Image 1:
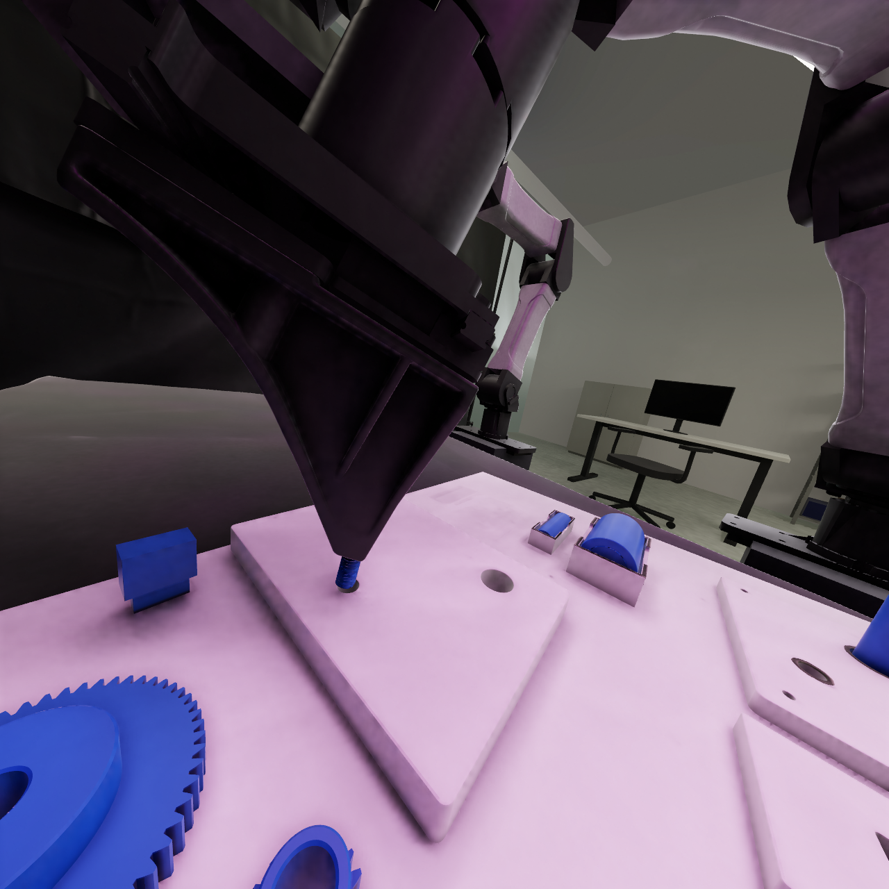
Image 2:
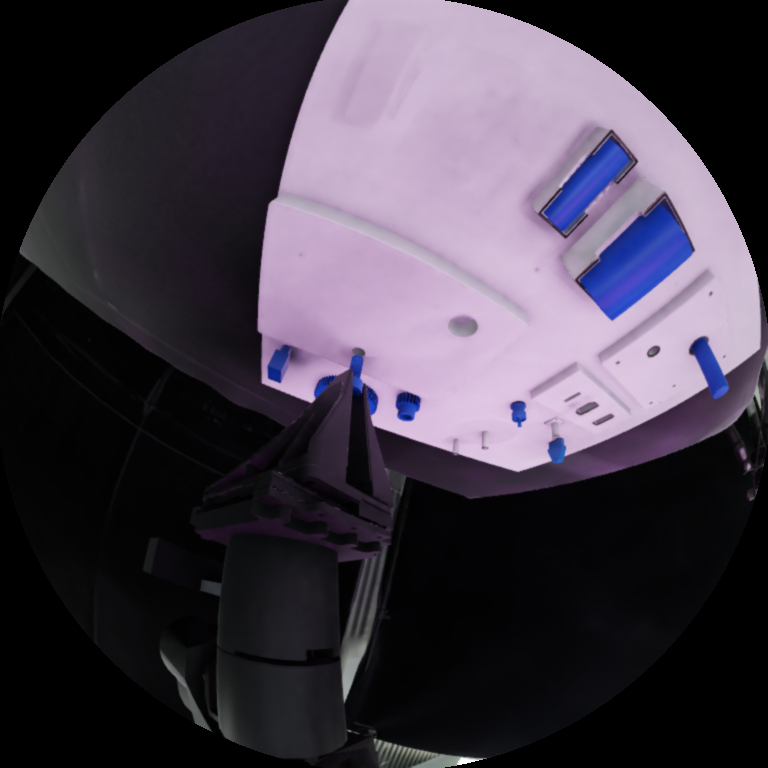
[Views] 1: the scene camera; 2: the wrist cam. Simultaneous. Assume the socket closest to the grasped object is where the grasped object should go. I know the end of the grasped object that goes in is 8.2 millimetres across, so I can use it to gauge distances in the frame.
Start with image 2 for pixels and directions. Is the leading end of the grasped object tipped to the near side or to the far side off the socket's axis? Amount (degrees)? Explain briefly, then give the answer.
If it were straight, the grasped object would be seen about 54° from end-on
It's seen about 48° from end-on
Its rear end leans 54 - 48 = 6° to the near side, so its leading end points to the far side
Answer: 6° to the far side
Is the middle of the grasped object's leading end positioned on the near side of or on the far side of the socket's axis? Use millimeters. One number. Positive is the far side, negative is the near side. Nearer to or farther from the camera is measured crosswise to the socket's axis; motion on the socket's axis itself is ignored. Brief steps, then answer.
Image 2: leading end at (357, 359), socket at (358, 352)
Image 1: leading end at (345, 582), socket at (348, 584)
Let g be the gap along the axis, d the offset away from image 2's camera, and s the offset to the right in image 2
s ≈ 0.9 mm
In image 2 it looks 4.5 mm out along the axis: 0.79 g + 0.61 d = 4.5
In image 1 it looks 0.8 mm out along the axis: 0.76 g - 0.46 d - 0.46 s = 0.8
Solving: g = 3.4 mm, d = 3.0 mm
Answer: 3.0
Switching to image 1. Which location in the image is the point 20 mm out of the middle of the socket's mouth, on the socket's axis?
(352, 545)
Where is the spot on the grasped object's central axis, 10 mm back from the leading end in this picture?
(350, 562)
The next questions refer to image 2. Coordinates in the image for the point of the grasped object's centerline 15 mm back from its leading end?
(354, 375)
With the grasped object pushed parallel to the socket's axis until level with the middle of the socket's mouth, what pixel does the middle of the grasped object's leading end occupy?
(358, 355)
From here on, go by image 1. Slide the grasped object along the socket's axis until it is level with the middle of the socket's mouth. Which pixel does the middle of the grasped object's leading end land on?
(344, 589)
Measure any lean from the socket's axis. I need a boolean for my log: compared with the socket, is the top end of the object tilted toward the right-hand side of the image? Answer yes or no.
yes
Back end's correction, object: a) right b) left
b
